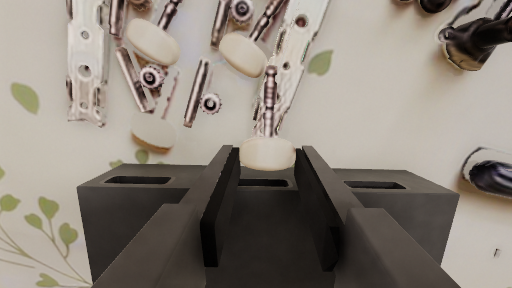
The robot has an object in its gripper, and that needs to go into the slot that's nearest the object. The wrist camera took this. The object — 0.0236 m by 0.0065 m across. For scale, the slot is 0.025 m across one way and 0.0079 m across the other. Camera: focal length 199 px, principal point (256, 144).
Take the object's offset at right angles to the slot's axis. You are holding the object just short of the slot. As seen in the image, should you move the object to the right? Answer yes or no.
No
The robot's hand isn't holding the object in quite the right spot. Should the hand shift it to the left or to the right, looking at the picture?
It should shift it to the left.
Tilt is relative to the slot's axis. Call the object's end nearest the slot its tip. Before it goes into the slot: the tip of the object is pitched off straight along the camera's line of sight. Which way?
Toward the lens
